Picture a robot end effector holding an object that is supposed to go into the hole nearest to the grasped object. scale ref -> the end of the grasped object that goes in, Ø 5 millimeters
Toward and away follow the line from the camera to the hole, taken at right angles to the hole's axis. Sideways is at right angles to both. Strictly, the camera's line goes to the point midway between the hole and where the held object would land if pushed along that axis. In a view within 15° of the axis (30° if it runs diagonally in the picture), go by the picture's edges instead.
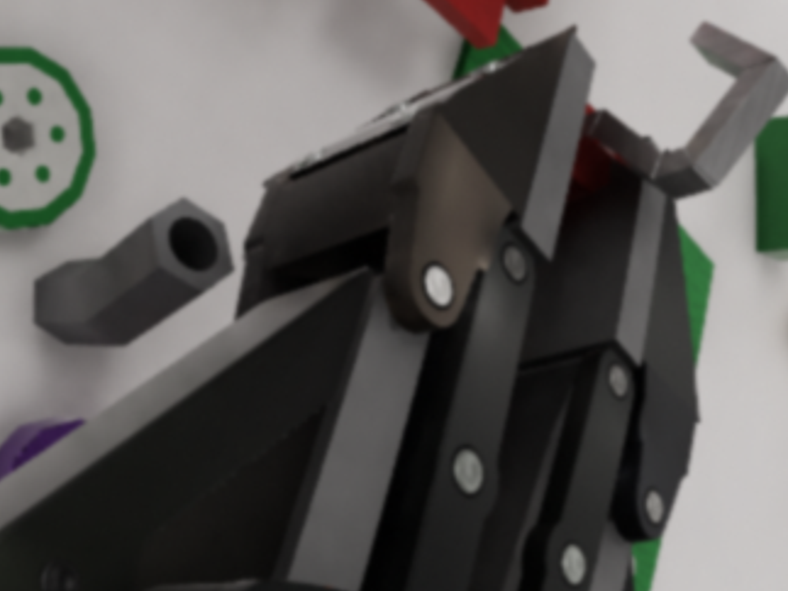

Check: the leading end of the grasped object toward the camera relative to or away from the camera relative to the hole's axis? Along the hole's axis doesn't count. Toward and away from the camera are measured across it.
Away
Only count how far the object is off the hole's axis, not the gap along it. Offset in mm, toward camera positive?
-6.8 mm
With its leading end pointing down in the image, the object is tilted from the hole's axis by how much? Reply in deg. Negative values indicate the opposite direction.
-10
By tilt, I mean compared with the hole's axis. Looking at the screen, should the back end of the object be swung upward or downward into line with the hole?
upward
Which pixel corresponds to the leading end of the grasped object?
(246, 257)
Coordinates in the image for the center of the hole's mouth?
(193, 244)
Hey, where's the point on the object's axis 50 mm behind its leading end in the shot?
(457, 184)
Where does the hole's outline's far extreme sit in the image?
(211, 232)
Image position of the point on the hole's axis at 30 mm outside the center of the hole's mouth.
(296, 168)
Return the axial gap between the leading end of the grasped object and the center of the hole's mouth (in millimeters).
2.1 mm
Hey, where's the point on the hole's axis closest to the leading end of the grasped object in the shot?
(199, 239)
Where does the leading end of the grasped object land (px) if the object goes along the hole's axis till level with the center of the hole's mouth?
(240, 262)
